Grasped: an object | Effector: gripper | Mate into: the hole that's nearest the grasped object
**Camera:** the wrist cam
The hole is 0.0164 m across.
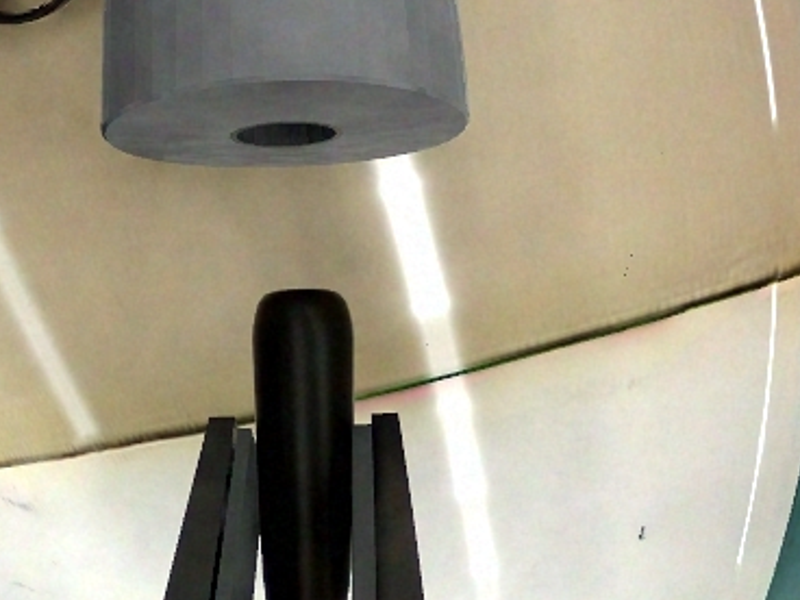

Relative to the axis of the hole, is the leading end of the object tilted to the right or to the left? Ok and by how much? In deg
0°
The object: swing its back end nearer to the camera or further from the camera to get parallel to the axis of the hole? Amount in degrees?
5° further
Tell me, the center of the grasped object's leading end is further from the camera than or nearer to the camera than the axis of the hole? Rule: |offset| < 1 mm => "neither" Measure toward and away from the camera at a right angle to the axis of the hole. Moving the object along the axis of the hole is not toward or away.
Nearer
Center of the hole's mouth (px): (286, 135)
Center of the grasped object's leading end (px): (301, 290)
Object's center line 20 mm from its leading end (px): (304, 419)
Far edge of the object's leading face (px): (301, 293)
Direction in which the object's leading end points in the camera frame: [-0.02, -1.00, 0.04]
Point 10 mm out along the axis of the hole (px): (288, 194)
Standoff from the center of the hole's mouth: 0.0257 m
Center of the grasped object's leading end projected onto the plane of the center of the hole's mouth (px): (295, 127)
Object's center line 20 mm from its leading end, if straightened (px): (304, 418)
